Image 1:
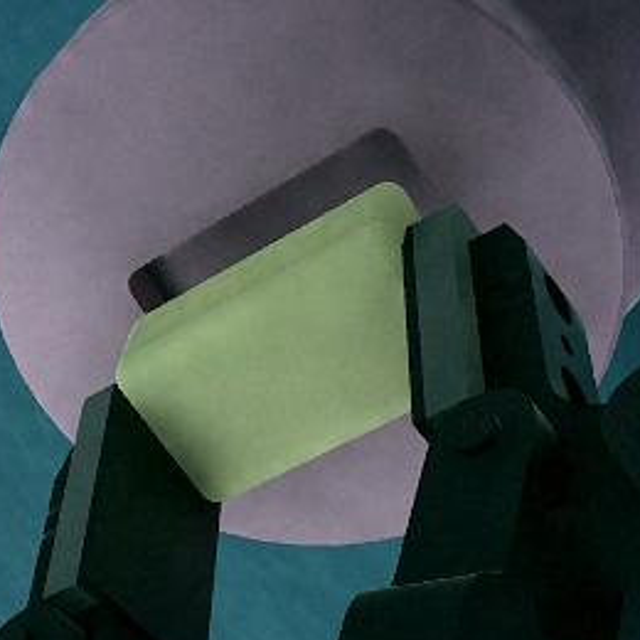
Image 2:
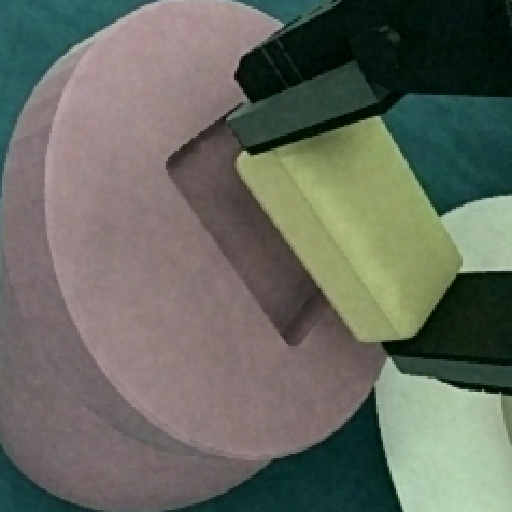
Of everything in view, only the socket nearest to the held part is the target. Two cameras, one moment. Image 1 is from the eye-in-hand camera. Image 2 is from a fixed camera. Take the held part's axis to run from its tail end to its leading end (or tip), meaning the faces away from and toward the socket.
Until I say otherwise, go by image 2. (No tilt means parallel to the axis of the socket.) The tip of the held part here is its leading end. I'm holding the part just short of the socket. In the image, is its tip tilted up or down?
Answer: Down
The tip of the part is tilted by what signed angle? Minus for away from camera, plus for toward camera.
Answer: -4.3°
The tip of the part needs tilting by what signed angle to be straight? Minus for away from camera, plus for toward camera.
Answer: +4.3°
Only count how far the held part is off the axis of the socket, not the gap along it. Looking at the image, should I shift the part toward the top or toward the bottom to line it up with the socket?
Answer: Shift it toward the top of the image.
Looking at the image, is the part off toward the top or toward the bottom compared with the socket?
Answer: It's off toward the bottom of the image.
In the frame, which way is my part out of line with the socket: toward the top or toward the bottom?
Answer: bottom
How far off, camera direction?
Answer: 1.1 mm too far from the camera.
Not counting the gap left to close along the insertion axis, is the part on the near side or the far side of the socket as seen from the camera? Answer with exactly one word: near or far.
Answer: far
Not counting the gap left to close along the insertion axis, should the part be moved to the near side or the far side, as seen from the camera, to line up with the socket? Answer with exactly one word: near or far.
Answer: near
